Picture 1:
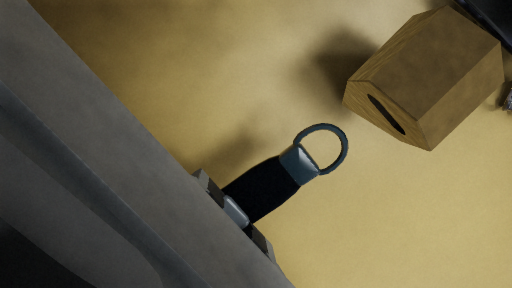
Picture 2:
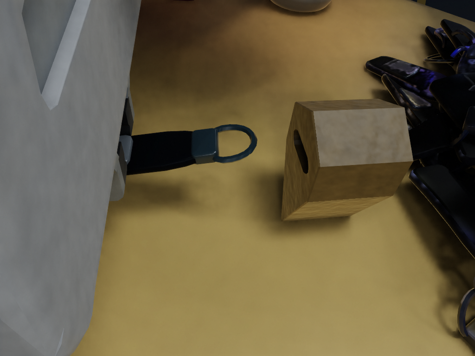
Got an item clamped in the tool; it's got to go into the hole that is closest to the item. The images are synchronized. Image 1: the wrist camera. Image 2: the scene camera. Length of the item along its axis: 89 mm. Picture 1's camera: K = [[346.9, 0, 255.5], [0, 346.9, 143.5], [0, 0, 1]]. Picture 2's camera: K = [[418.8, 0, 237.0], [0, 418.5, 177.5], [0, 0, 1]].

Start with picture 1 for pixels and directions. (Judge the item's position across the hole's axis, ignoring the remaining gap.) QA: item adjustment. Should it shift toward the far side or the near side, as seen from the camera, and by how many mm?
Far side, 3.2 mm
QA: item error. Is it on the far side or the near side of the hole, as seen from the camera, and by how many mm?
Near side, 3.2 mm
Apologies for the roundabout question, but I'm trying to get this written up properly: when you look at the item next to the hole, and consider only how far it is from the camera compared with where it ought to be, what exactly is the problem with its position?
It's too close to the camera
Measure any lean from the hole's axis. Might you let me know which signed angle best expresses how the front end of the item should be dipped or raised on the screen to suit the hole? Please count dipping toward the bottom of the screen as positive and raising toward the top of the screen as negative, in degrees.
-10°
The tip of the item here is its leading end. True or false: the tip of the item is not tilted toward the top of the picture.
True
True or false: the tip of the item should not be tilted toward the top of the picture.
False
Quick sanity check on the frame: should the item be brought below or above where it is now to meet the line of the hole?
Below
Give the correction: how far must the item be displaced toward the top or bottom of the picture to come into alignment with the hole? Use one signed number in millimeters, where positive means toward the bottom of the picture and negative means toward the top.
+6.2 mm
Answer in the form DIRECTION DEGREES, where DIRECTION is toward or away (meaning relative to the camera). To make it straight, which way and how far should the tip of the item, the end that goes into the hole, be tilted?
away 9
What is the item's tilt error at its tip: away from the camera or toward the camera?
The tip is off by 9° toward the camera.
